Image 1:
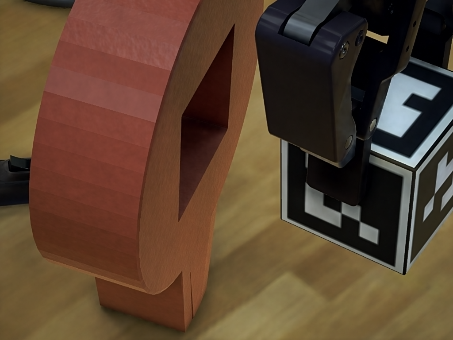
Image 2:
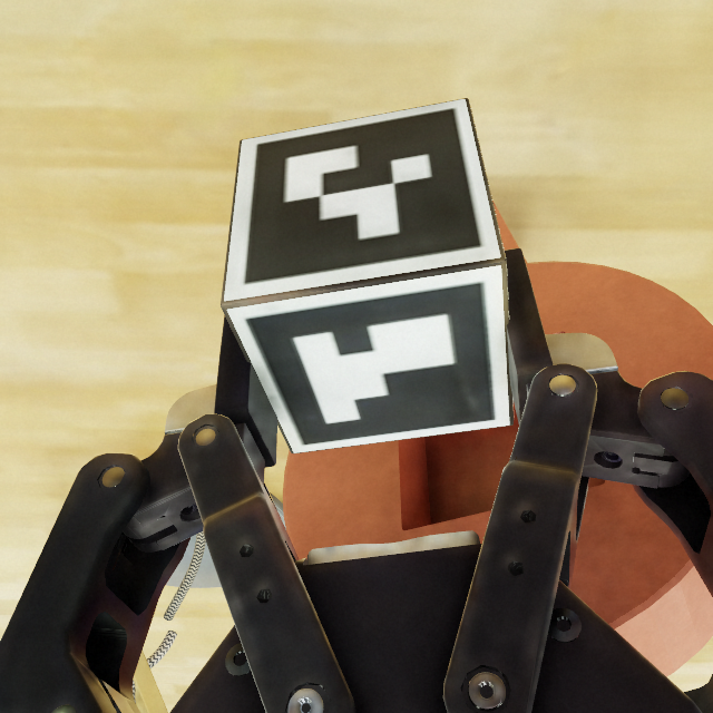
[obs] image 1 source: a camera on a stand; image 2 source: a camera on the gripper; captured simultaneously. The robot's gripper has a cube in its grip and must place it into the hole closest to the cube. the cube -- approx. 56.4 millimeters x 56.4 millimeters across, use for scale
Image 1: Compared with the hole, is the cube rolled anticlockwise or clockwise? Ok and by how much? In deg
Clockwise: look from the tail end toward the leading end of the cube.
1 degree anticlockwise
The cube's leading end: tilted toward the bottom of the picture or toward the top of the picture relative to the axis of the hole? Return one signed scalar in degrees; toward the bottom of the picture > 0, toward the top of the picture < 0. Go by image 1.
-7
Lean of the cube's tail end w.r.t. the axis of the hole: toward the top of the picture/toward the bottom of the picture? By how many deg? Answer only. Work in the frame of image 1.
7 degrees down
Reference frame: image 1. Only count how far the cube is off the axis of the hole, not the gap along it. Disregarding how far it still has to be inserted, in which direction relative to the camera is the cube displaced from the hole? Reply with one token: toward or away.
away
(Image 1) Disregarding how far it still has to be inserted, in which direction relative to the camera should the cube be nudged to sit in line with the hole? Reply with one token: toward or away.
toward
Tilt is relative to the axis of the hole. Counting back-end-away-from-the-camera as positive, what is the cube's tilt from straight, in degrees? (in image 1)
-13 degrees
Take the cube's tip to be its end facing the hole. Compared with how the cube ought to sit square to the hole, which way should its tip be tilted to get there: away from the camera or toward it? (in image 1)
Toward it
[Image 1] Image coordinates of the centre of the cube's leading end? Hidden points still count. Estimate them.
(317, 127)
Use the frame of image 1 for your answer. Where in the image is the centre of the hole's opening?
(206, 122)
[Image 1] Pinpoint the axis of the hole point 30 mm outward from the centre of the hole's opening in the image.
(277, 143)
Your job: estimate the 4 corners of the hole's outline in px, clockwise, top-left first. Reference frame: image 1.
(234, 22), (227, 128), (178, 223), (181, 115)
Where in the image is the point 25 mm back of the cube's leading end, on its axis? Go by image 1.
(372, 150)
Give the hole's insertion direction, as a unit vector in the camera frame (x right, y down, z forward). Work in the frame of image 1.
[-0.94, -0.27, 0.21]
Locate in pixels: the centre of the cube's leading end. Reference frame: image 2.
(393, 354)
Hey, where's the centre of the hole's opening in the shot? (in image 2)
(487, 425)
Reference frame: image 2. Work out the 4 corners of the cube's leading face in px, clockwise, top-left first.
(295, 296), (482, 266), (515, 426), (290, 455)
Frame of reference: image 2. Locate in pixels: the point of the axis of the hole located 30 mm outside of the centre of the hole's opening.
(454, 364)
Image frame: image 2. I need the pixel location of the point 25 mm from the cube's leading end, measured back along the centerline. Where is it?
(378, 291)
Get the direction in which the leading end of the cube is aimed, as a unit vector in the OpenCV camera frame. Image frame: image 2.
[0.19, 0.62, 0.76]
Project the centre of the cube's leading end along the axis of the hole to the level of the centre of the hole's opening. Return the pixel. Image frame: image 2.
(446, 440)
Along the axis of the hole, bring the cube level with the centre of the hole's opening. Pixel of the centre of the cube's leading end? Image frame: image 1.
(218, 99)
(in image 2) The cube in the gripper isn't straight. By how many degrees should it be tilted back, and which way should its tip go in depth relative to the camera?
9°, tip toward the camera
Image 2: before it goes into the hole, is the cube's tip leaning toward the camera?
no
